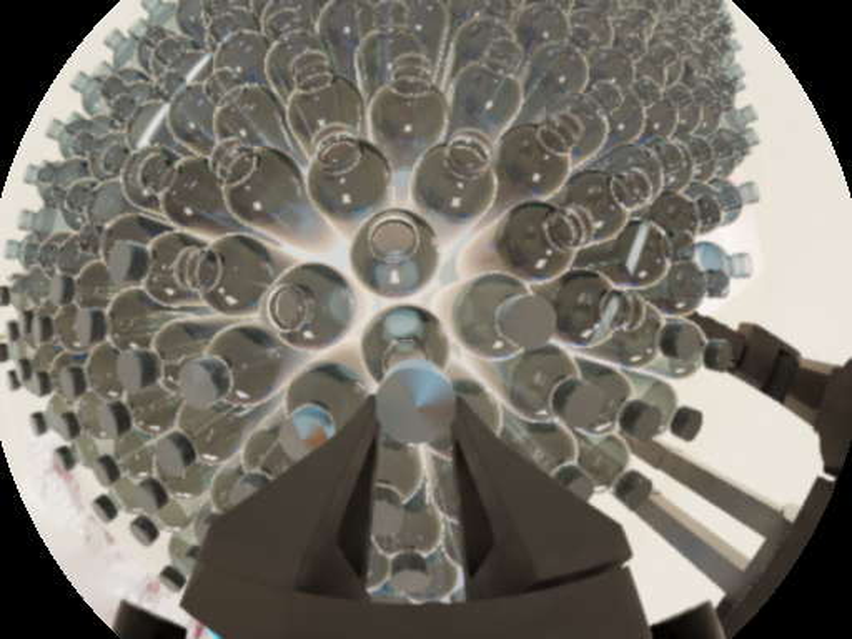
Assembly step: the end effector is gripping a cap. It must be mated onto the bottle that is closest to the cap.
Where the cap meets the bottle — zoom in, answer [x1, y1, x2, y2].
[320, 260, 490, 430]
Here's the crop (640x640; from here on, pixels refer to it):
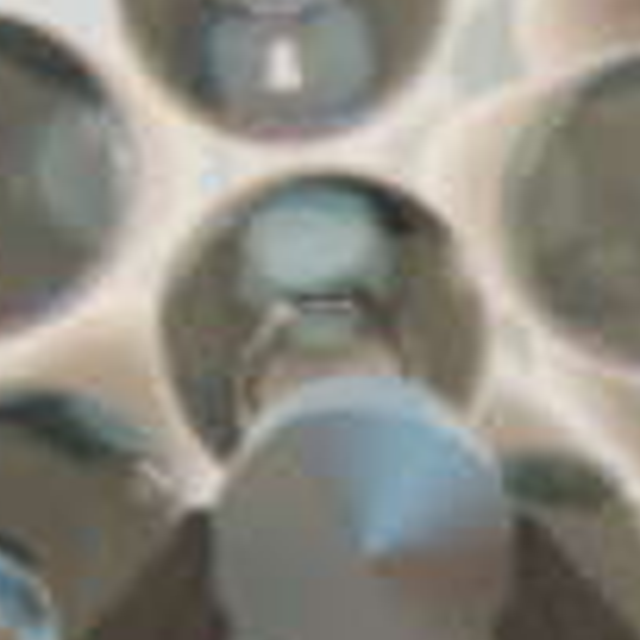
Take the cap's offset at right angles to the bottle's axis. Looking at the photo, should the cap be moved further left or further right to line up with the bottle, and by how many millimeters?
Further left, 2.0 mm
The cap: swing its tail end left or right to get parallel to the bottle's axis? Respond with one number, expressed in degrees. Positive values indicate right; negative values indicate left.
3
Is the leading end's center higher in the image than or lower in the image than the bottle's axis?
lower
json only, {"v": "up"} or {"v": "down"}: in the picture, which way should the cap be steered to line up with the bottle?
{"v": "up"}
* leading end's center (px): (362, 505)
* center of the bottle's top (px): (333, 407)
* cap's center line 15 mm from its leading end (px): (362, 551)
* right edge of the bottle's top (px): (428, 405)
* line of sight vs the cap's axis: 16°
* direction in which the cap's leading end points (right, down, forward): [-0.03, -0.04, 1.00]
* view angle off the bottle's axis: 12°
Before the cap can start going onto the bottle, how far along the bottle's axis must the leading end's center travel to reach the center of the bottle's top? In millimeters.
Hard to tell from nearly end-on: about 21 to 37 mm. A side view would settle it.
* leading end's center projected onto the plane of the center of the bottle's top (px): (349, 432)
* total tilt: 3°
